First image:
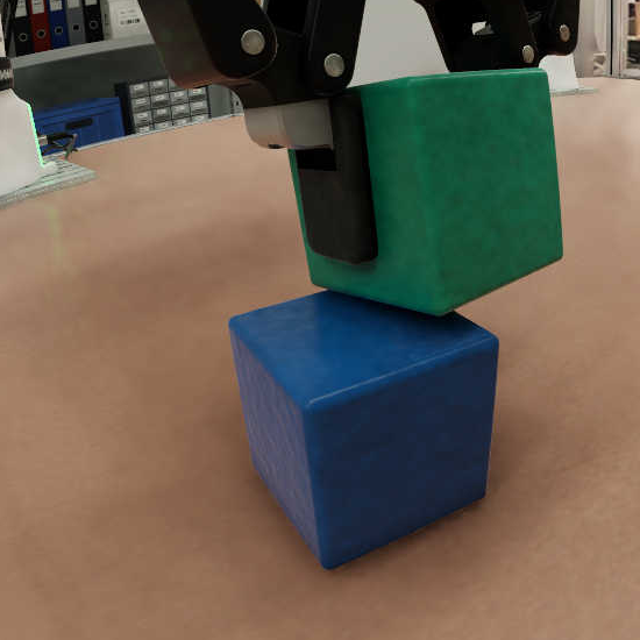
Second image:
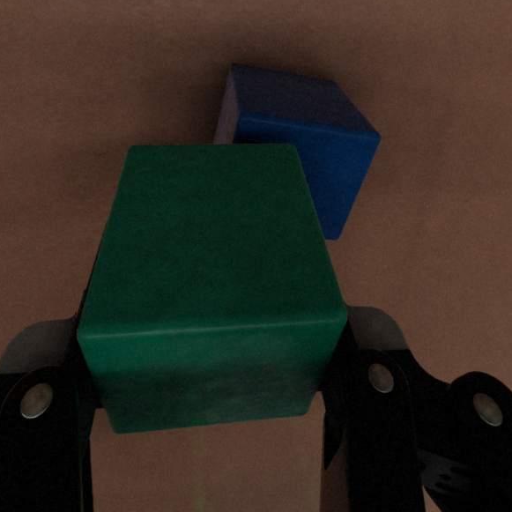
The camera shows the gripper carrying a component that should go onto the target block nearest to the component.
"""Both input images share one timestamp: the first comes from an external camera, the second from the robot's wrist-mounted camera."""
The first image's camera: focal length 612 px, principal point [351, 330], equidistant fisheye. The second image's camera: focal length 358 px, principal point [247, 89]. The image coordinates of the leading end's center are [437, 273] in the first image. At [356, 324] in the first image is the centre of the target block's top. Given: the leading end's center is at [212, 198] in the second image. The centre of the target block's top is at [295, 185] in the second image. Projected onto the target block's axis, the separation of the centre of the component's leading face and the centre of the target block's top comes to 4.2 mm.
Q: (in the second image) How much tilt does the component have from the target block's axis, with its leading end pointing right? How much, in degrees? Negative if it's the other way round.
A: 1
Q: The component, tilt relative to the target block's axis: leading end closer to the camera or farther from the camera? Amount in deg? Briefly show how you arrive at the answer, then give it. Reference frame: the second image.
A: If it were straight, the component would be seen about 40° from end-on
It's seen about 49° from end-on
Its back end leans 49 - 40 = 9° farther from the camera, so its leading end points closer to the camera
So: Closer, 9°
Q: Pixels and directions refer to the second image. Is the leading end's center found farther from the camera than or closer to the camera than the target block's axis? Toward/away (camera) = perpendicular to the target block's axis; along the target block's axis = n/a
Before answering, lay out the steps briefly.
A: The second image: leading end at [212, 198], target block at [295, 185]
The first image: leading end at [437, 273], target block at [356, 324]
Let g be the gap along the axis, d the offset away from the second image's camera, and s the offset to the right in the second image
s ≈ -28.5 mm
In the second image it looks -4.4 mm out along the axis: 0.65 g + 0.75 d + 0.13 s = -4.4
In the first image it looks 22.2 mm across the axis (right is positive): -0.76 d - 0.65 s = 22.2
Solving: g = 4.5 mm, d = -4.8 mm
So: Closer
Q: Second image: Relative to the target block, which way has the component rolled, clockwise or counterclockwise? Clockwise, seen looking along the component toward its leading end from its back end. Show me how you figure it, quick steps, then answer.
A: Across its leading end, its midline runs from [136, 200] to [285, 196]
Matched to the target block, that would run from [136, 191] to [282, 204]
So it's rolled about 10° counterclockwise
So: Counterclockwise
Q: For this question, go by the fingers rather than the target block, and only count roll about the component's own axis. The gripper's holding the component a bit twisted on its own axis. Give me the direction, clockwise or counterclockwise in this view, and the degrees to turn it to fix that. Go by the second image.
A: Clockwise, 3°
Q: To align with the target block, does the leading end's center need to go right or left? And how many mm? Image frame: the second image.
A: Right, 28.5 mm
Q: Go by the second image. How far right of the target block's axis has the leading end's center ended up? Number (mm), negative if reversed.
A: -28.5
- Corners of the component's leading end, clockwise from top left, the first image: [309, 287], [435, 242], [566, 260], [440, 320]
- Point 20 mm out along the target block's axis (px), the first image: [351, 245]
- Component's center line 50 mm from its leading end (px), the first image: [412, 83]
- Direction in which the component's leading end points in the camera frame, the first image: [0.15, 0.92, 0.35]
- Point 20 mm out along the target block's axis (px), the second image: [310, 228]
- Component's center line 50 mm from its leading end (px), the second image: [215, 383]
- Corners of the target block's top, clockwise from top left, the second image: [241, 114], [384, 137], [339, 243], [212, 230]
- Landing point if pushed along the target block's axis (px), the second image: [212, 190]
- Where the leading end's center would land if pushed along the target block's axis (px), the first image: [437, 288]
